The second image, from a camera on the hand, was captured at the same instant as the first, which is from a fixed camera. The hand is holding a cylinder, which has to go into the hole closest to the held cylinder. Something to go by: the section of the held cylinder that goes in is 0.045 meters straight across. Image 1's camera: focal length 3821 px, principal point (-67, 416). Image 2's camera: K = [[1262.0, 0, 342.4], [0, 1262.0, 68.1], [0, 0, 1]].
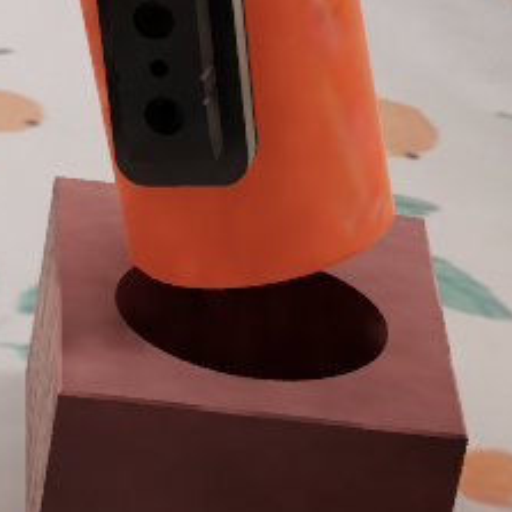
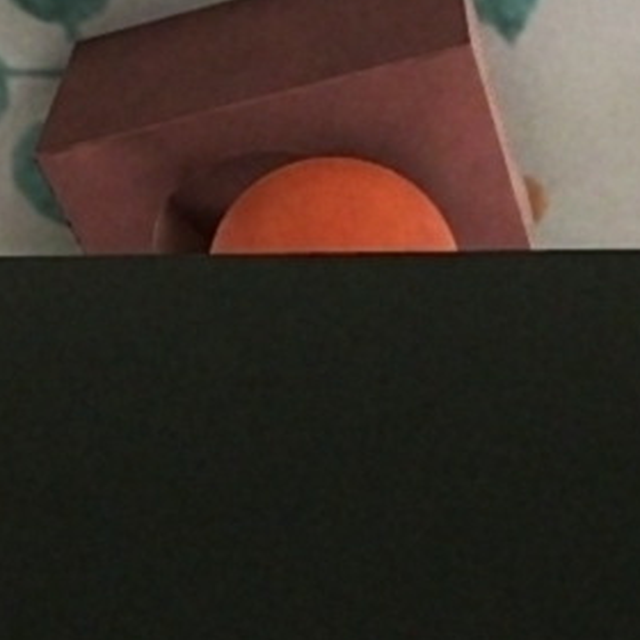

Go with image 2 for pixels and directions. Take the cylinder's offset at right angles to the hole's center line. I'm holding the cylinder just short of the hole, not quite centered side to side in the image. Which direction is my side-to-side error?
Rightward.
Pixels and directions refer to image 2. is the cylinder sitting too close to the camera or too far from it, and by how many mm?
too close to the camera, 3 mm
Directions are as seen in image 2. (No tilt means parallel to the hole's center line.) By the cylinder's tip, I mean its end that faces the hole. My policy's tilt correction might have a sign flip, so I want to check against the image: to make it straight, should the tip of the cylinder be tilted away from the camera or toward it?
The tip should be tilted toward the camera.
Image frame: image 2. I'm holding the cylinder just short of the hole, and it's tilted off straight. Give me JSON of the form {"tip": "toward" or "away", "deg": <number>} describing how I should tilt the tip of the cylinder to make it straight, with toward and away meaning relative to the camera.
{"tip": "toward", "deg": 19}
